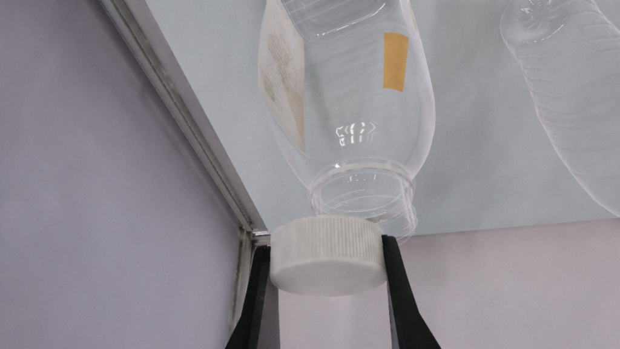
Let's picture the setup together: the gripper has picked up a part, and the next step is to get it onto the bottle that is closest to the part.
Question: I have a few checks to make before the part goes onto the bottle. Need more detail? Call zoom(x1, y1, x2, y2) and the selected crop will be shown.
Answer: zoom(170, 69, 450, 349)
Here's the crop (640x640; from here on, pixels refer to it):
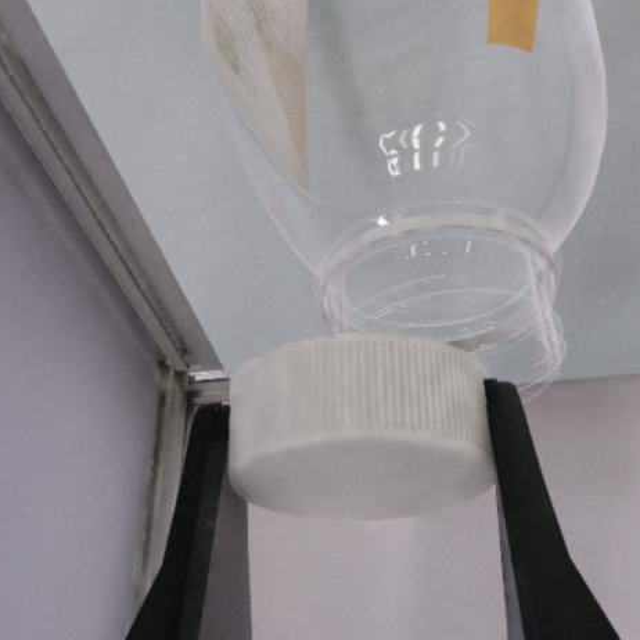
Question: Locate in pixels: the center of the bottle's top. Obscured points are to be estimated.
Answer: (447, 376)
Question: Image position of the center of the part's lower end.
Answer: (359, 391)
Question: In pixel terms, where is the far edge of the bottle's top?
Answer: (447, 423)
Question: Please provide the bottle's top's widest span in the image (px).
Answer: 225
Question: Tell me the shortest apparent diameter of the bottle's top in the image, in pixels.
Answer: 104
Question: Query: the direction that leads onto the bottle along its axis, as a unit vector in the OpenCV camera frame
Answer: [-0.01, -0.80, 0.60]
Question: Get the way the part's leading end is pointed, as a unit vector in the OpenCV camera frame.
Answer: [-0.01, -0.83, 0.56]
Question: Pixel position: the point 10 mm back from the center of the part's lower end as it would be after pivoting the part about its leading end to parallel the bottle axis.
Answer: (362, 448)
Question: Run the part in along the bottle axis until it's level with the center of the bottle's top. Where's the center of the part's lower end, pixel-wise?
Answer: (358, 378)
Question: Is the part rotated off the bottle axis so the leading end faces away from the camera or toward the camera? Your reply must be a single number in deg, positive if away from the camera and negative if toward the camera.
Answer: -3
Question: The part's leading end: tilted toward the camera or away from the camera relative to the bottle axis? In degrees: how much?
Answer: 3° toward
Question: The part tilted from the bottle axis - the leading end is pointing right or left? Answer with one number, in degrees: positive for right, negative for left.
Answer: +1
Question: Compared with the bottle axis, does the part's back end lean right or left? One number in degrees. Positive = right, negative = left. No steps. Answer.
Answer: -1
